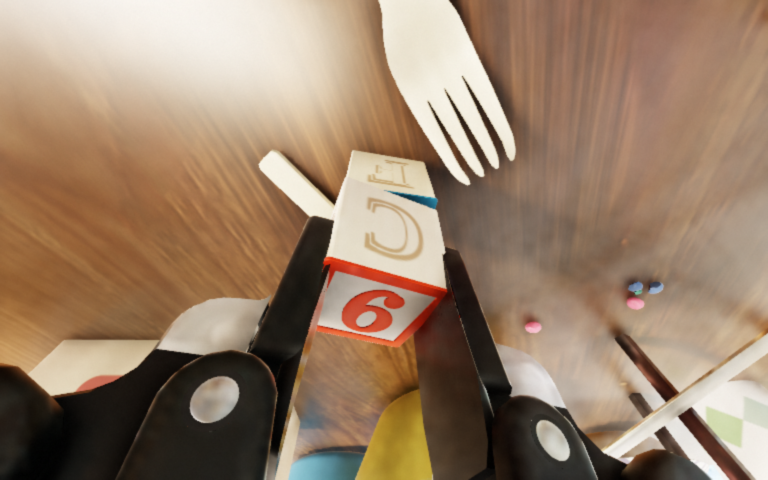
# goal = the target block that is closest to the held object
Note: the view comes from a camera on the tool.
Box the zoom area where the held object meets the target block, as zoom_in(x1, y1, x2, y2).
zoom_in(240, 130, 460, 350)
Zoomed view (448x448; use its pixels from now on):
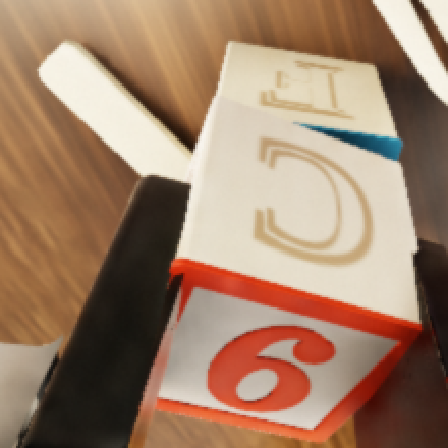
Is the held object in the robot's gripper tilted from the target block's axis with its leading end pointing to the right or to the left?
Right
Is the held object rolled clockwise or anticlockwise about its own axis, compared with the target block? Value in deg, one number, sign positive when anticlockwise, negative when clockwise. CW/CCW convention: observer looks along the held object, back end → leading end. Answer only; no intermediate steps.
-12.9
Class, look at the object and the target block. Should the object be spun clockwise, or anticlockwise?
anticlockwise
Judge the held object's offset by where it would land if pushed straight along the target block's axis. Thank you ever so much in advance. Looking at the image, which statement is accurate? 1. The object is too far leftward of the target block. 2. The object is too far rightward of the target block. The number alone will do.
1
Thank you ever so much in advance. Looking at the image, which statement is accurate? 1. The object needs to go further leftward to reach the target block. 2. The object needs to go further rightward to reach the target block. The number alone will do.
2
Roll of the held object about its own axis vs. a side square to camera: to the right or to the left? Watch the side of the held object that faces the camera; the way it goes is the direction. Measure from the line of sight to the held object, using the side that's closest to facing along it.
Right
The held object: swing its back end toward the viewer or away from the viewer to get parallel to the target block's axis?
Toward
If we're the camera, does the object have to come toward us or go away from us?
away from us
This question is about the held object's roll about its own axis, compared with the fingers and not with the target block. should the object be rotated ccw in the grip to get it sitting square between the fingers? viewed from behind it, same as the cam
yes
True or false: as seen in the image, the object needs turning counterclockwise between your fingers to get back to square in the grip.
True
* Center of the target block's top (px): [292, 204]
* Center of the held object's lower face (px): [275, 200]
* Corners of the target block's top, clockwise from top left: [209, 111], [404, 141], [359, 279], [196, 258]
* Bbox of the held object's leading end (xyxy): [164, 91, 403, 282]
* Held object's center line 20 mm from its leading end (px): [265, 301]
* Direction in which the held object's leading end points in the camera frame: [0.04, -0.69, 0.73]
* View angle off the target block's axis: 34.3°
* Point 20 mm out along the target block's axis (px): [293, 288]
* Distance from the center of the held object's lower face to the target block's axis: 3.6 mm
